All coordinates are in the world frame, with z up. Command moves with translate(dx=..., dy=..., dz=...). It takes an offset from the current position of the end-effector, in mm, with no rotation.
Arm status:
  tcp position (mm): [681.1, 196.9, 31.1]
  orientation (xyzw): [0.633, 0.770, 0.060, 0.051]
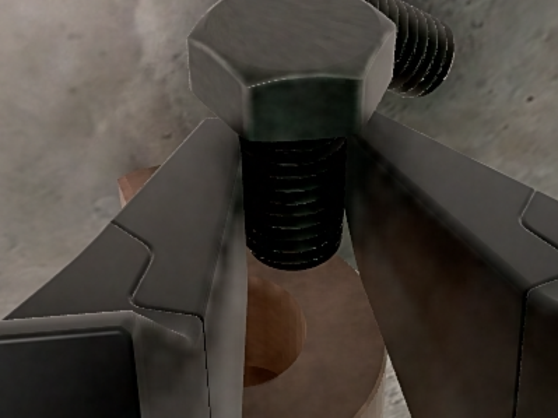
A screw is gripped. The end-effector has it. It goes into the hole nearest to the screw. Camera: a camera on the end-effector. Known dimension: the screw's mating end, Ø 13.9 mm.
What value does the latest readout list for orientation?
[0.633, 0.770, 0.060, 0.051]
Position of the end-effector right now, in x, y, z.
[681.1, 196.9, 31.1]
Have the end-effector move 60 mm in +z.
translate(dx=0.0, dy=0.0, dz=60.0)
